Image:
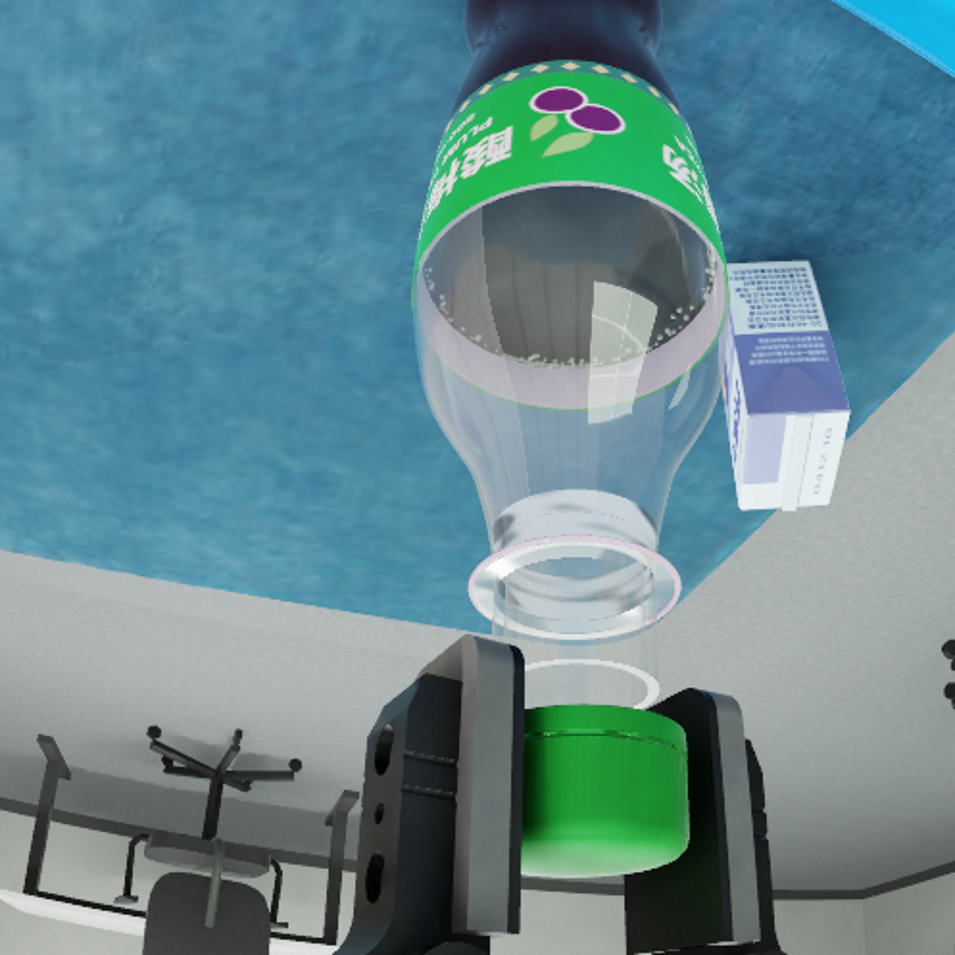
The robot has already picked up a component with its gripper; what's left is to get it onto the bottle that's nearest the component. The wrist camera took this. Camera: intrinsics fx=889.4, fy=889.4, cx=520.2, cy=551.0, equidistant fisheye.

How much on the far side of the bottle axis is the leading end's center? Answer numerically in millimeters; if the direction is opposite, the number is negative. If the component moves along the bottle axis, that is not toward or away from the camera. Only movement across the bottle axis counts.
-2.8
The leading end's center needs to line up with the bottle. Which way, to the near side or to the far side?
Far side
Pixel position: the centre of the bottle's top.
(574, 693)
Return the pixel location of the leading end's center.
(576, 742)
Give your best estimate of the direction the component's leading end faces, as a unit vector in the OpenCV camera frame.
[0.01, -0.86, 0.51]
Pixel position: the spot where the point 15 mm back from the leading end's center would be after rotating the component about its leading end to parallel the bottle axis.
(576, 846)
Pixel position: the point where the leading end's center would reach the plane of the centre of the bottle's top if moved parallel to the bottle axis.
(576, 686)
